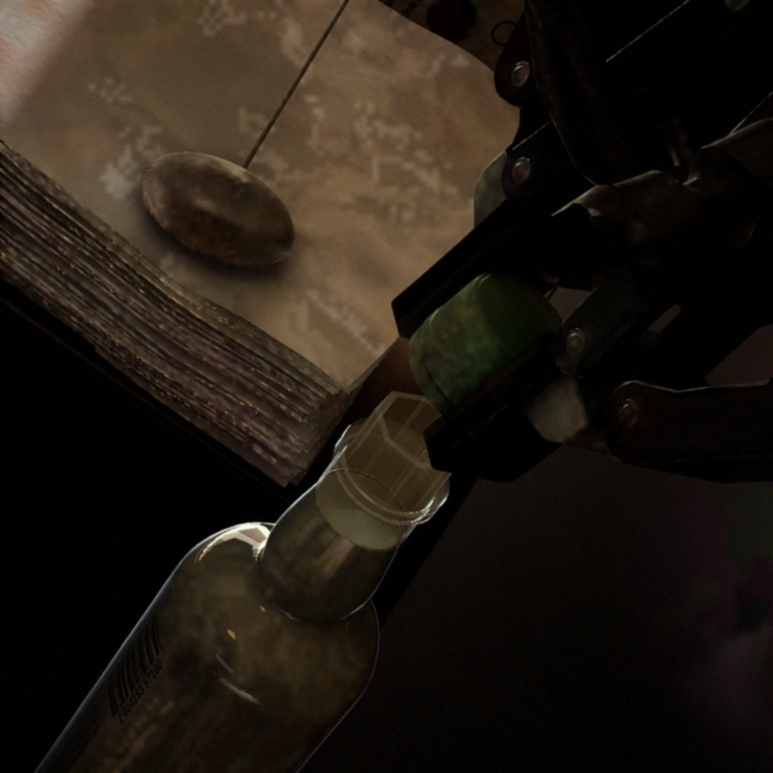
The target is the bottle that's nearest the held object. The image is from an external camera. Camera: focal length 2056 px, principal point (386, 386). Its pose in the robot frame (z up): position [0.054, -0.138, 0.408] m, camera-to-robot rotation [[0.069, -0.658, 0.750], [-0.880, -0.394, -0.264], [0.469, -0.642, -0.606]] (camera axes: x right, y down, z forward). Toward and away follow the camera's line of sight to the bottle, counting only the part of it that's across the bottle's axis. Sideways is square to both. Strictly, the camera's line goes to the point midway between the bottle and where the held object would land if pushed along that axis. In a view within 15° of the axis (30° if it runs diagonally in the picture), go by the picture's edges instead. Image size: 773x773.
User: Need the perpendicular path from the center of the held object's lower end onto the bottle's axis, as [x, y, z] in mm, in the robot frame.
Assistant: [-4.2, 1.2, 0.0]
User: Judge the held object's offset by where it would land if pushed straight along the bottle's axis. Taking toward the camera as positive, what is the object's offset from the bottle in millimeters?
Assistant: -4.4 mm
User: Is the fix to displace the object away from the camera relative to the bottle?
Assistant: No
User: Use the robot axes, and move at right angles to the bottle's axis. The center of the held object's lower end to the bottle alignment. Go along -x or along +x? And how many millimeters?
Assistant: -x, 4.2 mm
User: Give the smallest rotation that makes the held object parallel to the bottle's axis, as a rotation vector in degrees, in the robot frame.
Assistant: [-10, 3, 0]
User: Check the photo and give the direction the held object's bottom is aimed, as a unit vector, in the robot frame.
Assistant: [0.06, 0.17, -0.98]
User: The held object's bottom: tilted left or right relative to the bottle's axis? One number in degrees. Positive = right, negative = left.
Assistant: -10.5
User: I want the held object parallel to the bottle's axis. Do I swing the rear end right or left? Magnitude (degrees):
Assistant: Left, 10.5 deg
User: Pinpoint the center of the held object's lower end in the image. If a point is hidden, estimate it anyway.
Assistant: (458, 379)
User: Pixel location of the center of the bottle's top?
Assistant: (421, 431)
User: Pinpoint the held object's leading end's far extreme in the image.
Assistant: (480, 350)
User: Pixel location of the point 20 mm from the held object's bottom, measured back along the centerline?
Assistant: (525, 323)
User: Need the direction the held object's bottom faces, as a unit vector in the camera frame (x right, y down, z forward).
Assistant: [-0.61, 0.53, 0.59]
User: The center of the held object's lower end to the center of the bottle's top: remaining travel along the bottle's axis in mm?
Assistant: 12.2 mm
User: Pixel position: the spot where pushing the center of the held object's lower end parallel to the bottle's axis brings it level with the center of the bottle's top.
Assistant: (428, 419)
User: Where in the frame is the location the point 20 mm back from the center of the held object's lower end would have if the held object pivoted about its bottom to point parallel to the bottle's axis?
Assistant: (510, 310)
